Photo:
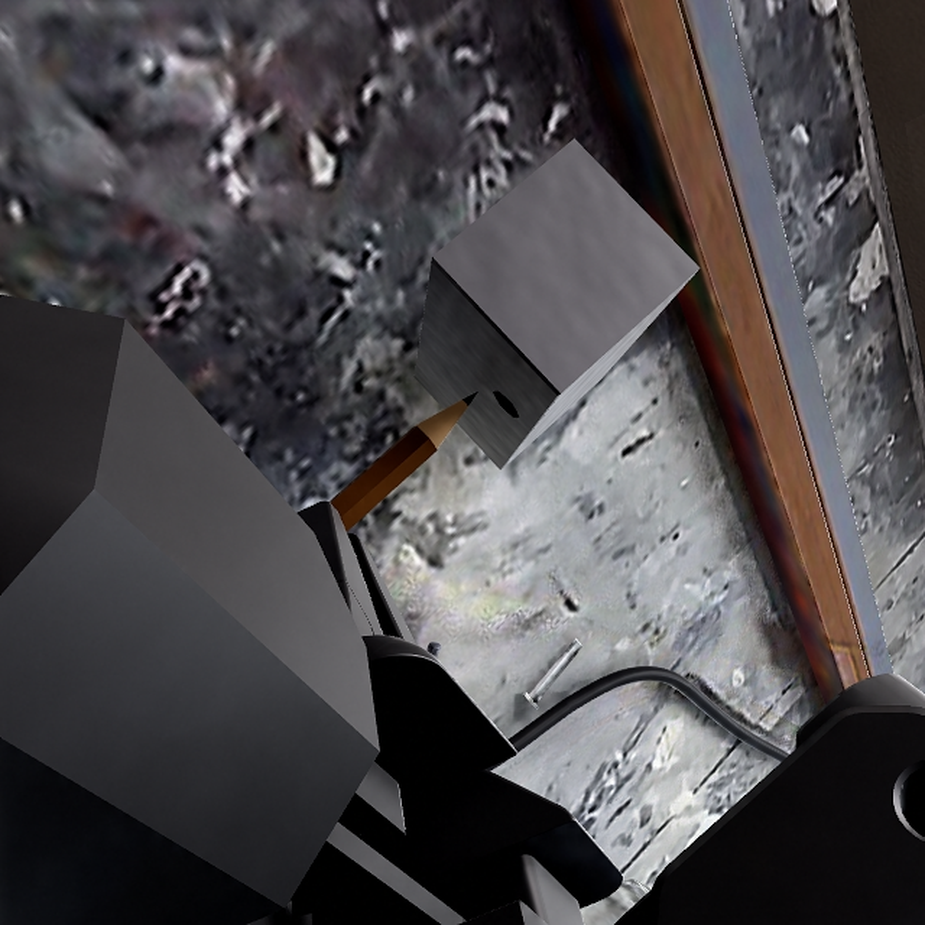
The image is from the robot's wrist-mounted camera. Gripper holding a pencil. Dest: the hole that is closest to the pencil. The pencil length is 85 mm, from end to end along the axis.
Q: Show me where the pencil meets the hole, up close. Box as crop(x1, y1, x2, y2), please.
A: crop(350, 280, 580, 510)
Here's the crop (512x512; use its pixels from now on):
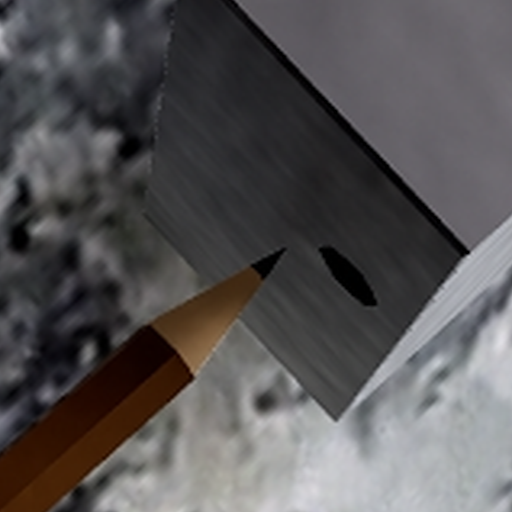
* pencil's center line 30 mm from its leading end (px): [46, 461]
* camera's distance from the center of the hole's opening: 19.3 cm
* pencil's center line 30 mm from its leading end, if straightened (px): [45, 459]
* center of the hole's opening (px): [348, 276]

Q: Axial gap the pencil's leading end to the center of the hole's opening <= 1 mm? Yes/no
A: no
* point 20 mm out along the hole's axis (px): [192, 415]
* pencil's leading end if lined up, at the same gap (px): [323, 298]
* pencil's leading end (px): [287, 246]

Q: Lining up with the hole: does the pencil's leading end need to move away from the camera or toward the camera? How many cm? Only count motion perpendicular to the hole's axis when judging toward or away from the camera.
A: away, 0.29 cm
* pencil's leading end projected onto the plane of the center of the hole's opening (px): [313, 223]
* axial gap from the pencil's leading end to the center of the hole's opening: 0.33 cm
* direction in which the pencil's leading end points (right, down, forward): [0.73, -0.66, 0.19]
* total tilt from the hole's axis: 0 degrees
